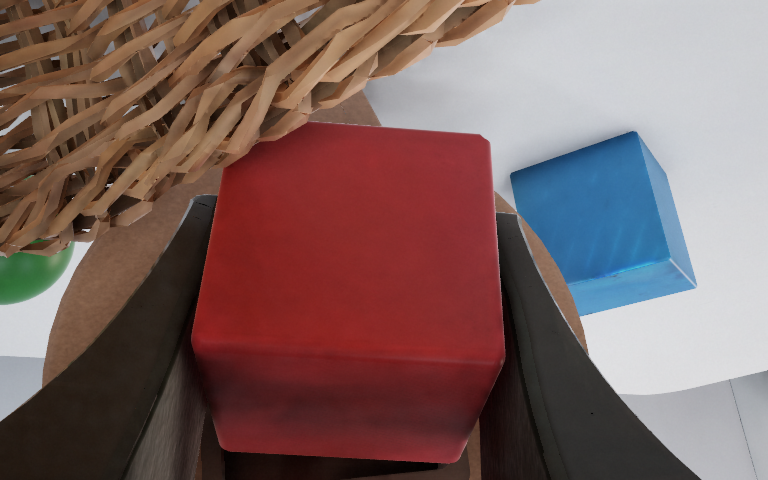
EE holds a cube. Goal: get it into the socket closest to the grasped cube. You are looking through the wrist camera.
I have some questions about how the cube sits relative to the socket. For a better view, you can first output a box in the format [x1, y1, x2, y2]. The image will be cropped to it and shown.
[200, 50, 630, 480]
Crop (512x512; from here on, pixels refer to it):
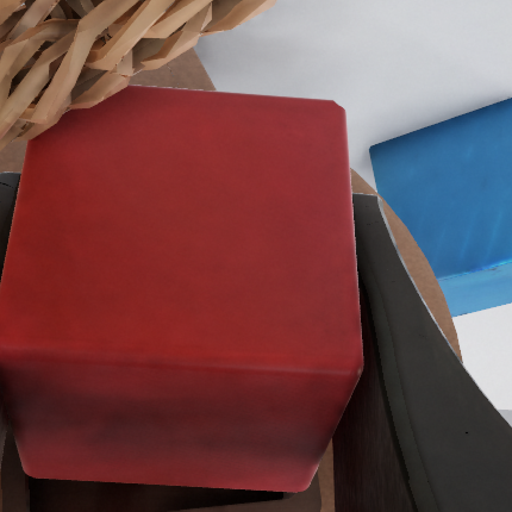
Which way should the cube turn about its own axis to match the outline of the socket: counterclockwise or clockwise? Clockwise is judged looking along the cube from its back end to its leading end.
counterclockwise
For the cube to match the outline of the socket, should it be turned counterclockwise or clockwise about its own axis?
counterclockwise
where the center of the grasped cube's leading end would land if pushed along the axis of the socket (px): (168, 377)
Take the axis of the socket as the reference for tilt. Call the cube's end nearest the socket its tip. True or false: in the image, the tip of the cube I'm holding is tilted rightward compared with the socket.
True
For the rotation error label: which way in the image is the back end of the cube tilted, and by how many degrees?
Left, 2°
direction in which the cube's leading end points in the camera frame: [-0.08, 0.57, 0.81]
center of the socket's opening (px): (154, 376)
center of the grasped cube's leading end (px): (174, 360)
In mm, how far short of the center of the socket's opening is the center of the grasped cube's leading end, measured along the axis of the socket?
Unclear from nearly end-on: about 10 to 30 mm. A side view would help.
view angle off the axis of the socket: 13°
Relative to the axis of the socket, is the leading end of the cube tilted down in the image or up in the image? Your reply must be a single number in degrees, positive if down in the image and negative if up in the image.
+13
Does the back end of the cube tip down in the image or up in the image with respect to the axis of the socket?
up
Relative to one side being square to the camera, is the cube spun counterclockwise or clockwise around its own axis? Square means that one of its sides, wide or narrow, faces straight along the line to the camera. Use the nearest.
counterclockwise
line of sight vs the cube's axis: 27°
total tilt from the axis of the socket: 14°
